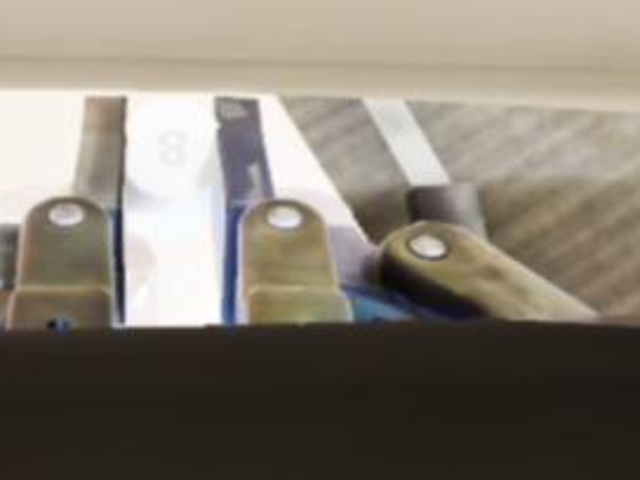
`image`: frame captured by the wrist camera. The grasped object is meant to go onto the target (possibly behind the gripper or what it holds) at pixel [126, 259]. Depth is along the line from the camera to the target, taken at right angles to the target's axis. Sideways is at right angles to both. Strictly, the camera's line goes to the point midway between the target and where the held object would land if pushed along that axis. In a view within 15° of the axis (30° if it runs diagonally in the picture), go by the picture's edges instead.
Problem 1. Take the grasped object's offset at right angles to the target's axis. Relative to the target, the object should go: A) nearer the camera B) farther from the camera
B

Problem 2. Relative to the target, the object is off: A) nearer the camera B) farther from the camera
A

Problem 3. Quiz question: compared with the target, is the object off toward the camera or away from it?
Toward it

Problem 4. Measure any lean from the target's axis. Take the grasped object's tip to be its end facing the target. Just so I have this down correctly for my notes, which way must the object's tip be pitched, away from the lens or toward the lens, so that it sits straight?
Toward

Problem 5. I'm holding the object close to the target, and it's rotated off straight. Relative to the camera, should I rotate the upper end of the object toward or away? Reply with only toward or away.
away

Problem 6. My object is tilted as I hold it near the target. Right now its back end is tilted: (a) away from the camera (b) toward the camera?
b

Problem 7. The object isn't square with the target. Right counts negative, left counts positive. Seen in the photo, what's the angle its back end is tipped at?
6°
